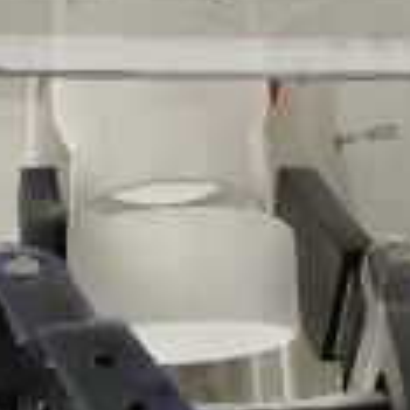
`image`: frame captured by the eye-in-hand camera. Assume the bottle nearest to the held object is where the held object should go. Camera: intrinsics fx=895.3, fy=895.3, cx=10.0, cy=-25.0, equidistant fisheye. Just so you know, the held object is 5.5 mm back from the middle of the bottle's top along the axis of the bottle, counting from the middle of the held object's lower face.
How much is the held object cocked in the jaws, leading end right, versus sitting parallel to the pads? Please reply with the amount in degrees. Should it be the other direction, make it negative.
1
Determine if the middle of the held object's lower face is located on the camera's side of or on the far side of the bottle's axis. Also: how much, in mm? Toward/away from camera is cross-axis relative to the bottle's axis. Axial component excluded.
4 mm to the camera's side
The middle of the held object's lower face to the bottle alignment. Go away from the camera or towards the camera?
Away
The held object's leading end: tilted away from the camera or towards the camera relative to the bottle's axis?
Towards
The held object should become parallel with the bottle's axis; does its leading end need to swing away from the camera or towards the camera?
Away
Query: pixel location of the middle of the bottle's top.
[170, 229]
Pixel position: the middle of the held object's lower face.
[171, 245]
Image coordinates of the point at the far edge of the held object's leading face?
[173, 275]
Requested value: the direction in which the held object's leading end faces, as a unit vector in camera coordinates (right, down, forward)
[0.03, -0.83, 0.55]
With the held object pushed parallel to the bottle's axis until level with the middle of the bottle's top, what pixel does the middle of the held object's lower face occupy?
[170, 218]
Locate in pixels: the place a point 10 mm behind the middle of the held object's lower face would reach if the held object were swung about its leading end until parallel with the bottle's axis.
[173, 295]
